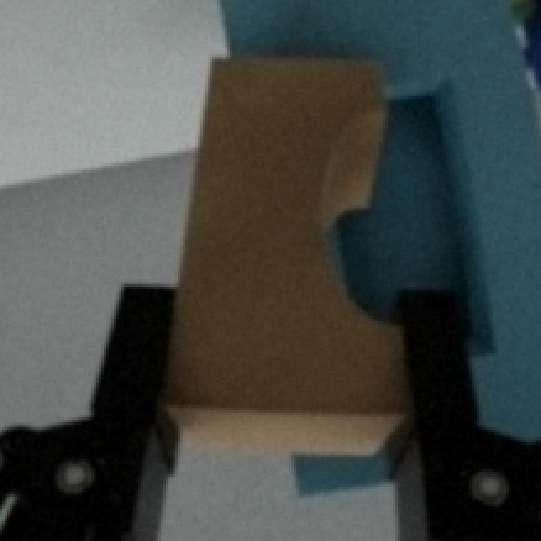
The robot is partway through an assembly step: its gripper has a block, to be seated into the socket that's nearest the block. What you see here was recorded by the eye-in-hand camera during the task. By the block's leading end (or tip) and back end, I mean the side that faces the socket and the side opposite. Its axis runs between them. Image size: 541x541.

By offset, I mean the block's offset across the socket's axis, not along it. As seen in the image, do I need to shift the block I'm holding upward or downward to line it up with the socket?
upward
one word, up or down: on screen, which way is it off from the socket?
down
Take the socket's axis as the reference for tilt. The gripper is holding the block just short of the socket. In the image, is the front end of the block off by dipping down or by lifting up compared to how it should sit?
down
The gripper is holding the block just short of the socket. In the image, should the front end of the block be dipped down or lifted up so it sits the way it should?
up
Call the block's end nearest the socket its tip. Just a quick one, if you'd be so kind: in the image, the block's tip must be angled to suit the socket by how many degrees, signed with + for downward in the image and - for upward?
-31.4°
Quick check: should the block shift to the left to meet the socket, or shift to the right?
It should shift to the right.
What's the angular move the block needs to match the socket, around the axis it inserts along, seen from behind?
11.0 degrees counterclockwise
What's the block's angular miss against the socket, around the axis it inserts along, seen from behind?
11.0 degrees clockwise
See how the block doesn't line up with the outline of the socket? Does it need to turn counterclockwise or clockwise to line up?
counterclockwise
